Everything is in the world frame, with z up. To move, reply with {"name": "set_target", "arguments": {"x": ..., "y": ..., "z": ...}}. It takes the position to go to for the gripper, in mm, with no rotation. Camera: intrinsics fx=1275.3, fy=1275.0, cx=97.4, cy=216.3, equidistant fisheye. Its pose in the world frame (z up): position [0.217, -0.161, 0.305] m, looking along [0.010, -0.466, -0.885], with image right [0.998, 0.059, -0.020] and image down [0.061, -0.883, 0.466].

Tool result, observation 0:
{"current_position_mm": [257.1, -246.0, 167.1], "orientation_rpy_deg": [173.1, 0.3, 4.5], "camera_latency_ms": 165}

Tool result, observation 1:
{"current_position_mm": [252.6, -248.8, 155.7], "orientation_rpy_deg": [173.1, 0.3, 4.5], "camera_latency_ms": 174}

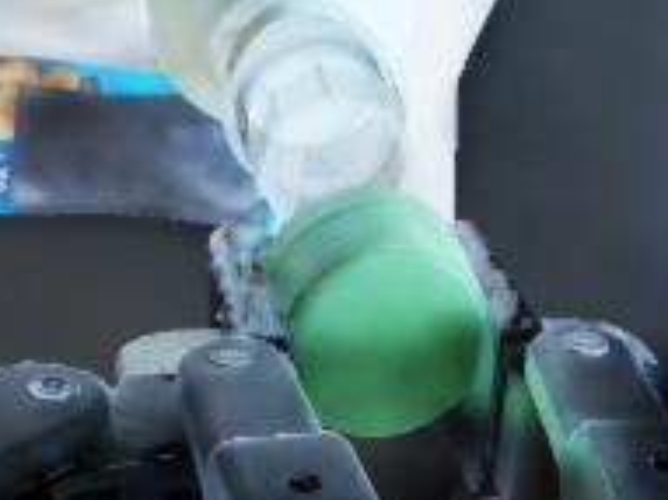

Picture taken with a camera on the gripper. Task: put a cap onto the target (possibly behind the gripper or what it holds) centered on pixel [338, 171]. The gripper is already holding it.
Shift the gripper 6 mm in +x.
{"name": "set_target", "arguments": {"x": 258.6, "y": -248.8, "z": 155.7}}
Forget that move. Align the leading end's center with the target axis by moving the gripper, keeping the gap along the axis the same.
{"name": "set_target", "arguments": {"x": 248.9, "y": -236.9, "z": 155.7}}
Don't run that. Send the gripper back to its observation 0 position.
{"name": "set_target", "arguments": {"x": 257.1, "y": -246.0, "z": 167.1}}
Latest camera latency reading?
174 ms
